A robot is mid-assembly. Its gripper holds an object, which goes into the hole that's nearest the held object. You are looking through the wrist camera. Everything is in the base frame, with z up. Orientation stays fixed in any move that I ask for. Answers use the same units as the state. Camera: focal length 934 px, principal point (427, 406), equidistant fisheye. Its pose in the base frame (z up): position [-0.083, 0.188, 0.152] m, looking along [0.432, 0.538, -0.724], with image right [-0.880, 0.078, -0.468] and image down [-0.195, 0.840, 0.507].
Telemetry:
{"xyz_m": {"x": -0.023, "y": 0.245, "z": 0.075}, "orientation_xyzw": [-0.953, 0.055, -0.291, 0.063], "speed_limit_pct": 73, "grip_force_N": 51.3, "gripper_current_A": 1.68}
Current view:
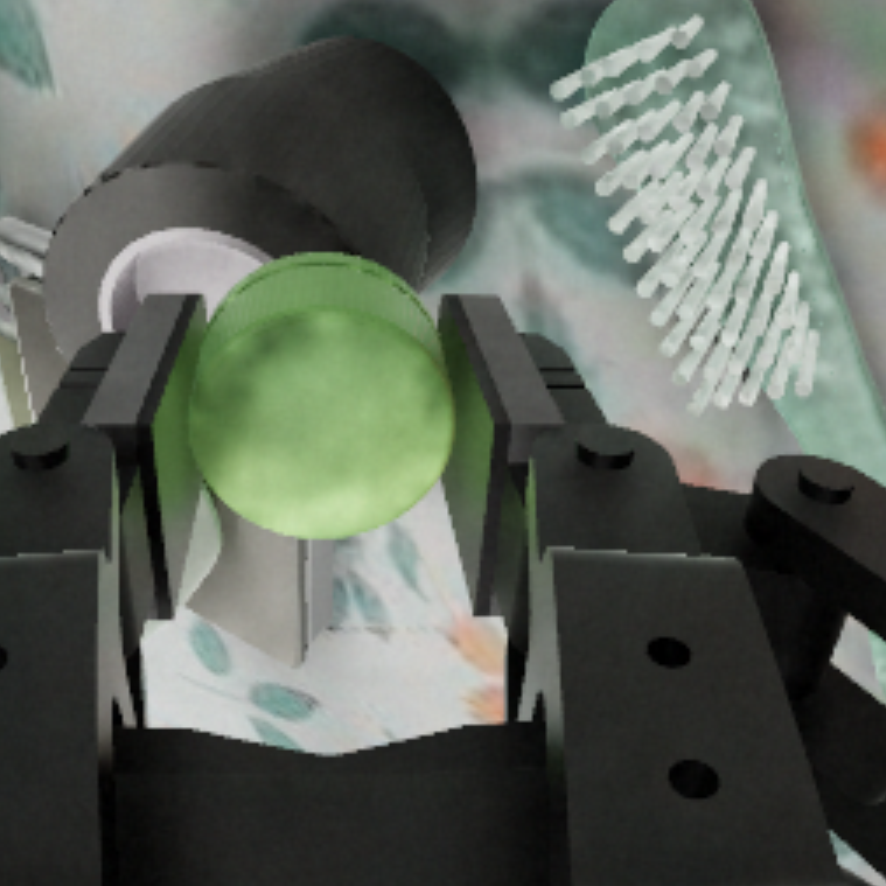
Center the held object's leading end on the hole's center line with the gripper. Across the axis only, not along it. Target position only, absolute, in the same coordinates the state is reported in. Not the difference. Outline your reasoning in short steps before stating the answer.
Now at {"x": -0.023, "y": 0.245, "z": 0.075}
Move by {"x": 0.022, "y": 0.007, "z": 0.007}
x: -0.023 + 0.022 = -0.001
y: 0.245 + 0.007 = 0.252
z: 0.075 + 0.007 = 0.082
=> {"x": -0.001, "y": 0.252, "z": 0.082}
